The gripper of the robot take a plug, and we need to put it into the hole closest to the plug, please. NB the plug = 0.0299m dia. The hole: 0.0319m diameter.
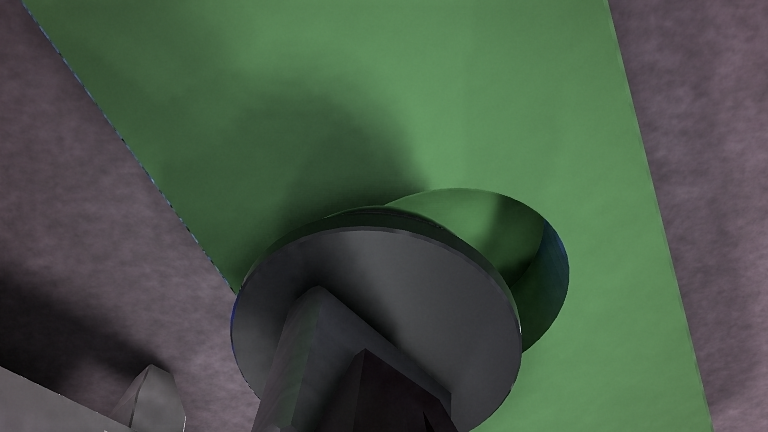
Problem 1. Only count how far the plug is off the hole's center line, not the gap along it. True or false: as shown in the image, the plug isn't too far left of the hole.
False
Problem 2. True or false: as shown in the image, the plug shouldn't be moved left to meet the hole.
True
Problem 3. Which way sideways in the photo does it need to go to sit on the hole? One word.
right
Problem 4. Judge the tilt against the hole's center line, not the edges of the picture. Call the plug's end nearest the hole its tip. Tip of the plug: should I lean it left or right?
Left.
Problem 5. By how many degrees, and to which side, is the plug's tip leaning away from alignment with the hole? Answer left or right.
9 degrees, right
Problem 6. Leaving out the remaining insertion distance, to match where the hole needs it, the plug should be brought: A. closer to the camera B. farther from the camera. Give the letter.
B
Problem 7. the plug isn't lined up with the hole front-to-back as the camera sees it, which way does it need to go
back, away from the camera
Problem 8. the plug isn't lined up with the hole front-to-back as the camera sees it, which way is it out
forward, toward the camera
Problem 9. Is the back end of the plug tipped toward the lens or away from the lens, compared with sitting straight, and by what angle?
Toward the lens, 6°
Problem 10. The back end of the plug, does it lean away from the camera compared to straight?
No
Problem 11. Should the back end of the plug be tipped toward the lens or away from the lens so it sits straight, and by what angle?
Away from the lens, 6°
